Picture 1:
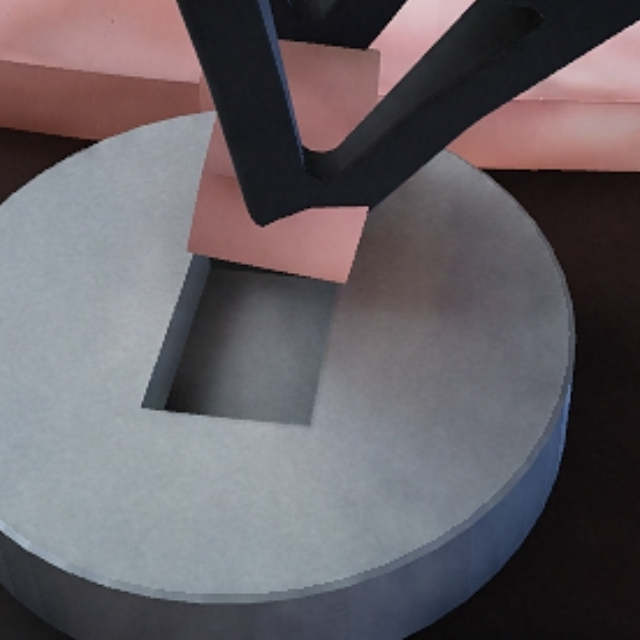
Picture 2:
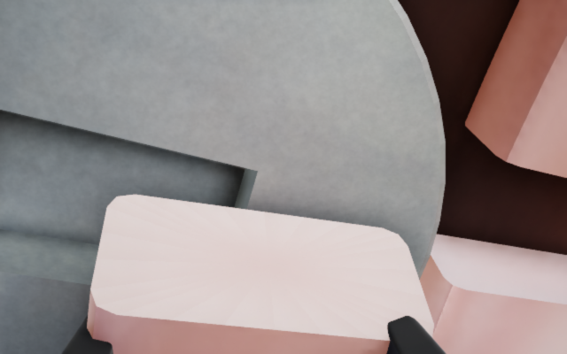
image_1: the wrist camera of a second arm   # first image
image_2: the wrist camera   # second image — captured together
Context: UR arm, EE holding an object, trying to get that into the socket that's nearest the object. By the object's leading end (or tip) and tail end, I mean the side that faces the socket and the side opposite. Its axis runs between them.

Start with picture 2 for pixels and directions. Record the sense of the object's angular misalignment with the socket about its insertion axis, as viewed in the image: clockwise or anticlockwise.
anticlockwise
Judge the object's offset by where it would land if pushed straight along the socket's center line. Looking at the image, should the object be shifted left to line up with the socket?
Yes
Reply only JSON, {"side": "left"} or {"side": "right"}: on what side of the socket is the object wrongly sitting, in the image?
{"side": "right"}
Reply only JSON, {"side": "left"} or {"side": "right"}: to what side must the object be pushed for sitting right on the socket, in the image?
{"side": "left"}
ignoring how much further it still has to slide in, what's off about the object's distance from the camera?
it's too far
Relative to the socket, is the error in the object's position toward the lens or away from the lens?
Away from the lens
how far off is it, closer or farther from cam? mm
farther, 3 mm
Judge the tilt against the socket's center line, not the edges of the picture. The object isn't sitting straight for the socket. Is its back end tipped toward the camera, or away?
Away
